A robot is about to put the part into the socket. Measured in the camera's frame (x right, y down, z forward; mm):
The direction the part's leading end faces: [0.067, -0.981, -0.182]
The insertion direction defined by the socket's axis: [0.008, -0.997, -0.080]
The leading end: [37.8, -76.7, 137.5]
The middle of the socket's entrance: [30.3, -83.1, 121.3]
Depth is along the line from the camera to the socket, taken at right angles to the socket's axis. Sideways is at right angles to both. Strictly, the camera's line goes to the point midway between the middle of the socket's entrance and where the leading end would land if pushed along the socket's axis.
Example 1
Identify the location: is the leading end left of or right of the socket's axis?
Right
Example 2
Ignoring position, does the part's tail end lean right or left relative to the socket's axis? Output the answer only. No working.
Left
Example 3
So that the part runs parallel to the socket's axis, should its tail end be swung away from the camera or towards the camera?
Towards
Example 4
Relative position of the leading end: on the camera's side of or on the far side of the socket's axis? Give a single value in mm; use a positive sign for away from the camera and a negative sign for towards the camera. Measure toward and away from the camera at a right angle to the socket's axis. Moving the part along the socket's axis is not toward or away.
17.0
